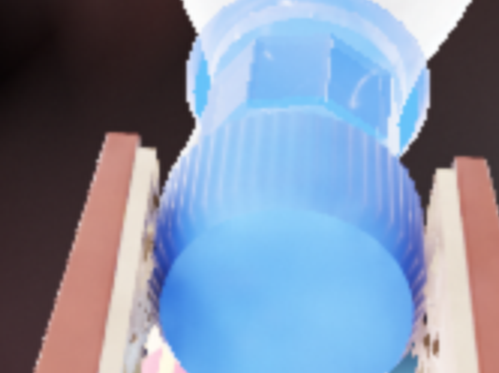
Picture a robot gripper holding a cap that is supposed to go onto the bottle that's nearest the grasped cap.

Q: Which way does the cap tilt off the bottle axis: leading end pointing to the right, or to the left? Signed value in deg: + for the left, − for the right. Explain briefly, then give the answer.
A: Leading end at (290, 223)
10 mm back along its center line: (287, 278)
If it were straight, that would be at (282, 286)
The difference has a component of 4.4 px to the right
At about 9.1 px/mm, that's 4.4 / 9.1 = 0.5 mm
Its rear end leans asin(0.5 / 10) = 3° that way, so its leading end points to the left
So: 3
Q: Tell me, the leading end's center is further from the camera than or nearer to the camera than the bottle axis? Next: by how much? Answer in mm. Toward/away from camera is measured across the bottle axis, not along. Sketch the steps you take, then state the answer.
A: Leading end at (290, 223), bottle at (297, 173)
Gap along the axis ≈ 12.0 mm
Pushed straight on, it lands at (298, 153)
Its miss has a component of 19.1 px nearer to the camera
Scale that way ≈ 6.31 px/mm
Offset = 19.1 / 6.31 = 3.0 mm
So: Nearer, 3.0 mm
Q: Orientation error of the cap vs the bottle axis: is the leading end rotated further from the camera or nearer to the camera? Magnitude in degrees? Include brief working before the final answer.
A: Leading end at (290, 223)
10 mm back along its center line: (287, 278)
If it were straight, that would be at (282, 286)
The difference has a component of 7.9 px nearer to the camera
At about 6.67 px/mm, that's 7.9 / 6.67 = 1.2 mm
Its rear end leans asin(1.2 / 10) = 7° that way, so its leading end points further from the camera
So: Further, 7 deg
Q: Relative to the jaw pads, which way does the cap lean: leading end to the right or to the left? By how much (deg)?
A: 0 deg
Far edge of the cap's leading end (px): (278, 328)
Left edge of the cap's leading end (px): (158, 210)
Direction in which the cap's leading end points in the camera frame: [0.02, -0.40, 0.92]
